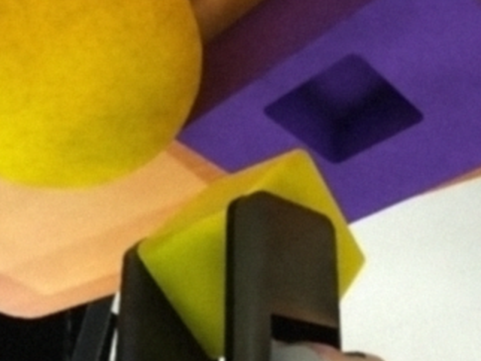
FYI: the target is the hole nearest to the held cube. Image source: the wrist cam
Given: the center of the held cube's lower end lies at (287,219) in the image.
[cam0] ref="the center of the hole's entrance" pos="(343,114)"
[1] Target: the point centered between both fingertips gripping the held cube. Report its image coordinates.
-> (228,233)
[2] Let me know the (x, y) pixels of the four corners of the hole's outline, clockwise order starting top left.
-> (259,110), (354,50), (427,118), (334,165)
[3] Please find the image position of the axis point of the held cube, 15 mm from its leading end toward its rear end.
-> (254,256)
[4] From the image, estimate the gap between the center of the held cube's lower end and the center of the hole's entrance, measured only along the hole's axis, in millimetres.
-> 34.0
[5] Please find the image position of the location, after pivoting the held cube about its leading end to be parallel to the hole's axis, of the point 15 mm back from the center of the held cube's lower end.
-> (285,279)
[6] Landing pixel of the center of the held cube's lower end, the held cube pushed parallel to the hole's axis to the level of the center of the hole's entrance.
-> (291,106)
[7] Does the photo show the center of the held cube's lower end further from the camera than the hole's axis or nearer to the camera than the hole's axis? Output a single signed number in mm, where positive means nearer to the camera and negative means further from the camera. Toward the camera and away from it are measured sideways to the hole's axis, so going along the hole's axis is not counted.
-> 3.1
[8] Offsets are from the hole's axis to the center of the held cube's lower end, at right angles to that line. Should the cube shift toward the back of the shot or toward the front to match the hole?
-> Toward the back
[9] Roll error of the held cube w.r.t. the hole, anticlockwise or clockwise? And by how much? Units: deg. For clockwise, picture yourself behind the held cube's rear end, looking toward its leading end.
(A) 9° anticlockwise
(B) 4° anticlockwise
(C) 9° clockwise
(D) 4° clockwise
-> D
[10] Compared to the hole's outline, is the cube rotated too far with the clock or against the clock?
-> with
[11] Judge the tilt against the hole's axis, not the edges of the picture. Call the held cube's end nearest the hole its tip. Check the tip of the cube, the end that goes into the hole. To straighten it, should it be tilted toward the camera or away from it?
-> Toward the camera
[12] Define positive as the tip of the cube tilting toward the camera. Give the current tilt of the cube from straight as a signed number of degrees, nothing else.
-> -23
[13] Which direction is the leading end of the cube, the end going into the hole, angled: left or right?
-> right
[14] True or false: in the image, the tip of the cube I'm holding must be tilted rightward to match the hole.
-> False
